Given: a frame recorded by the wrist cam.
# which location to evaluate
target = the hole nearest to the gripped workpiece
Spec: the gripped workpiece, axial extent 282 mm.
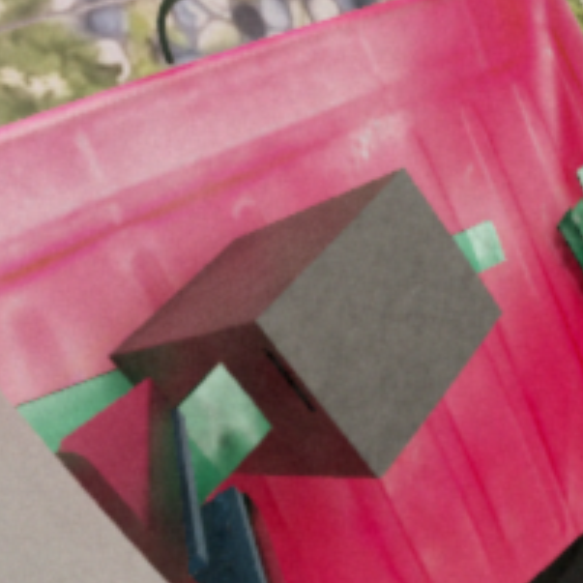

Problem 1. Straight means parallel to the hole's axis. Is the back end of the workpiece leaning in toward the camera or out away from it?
toward
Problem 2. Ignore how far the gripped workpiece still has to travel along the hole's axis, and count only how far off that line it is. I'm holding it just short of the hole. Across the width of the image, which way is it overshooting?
To the left.
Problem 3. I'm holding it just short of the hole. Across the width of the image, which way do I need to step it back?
To the right.
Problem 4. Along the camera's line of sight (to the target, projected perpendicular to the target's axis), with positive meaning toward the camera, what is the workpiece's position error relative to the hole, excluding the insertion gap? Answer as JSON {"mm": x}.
{"mm": 2}
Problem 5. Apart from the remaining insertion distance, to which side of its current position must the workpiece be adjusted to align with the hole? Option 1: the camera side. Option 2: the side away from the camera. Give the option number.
2
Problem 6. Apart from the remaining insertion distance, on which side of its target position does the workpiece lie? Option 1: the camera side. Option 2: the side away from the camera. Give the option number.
1
